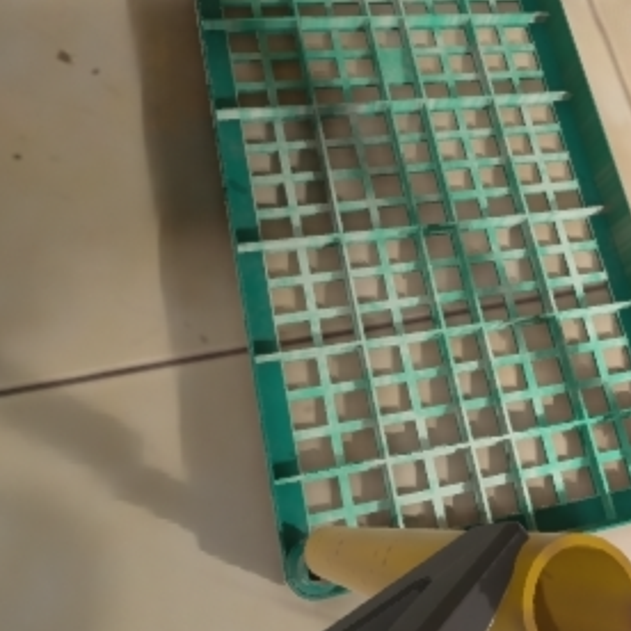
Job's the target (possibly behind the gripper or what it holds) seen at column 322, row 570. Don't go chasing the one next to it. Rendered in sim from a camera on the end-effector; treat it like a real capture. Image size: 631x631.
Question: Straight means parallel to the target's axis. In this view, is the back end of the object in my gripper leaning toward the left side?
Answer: No
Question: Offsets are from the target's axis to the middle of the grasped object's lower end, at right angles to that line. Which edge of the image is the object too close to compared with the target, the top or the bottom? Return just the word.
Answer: top
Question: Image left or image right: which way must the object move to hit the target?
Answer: Image left
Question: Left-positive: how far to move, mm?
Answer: 1.9 mm
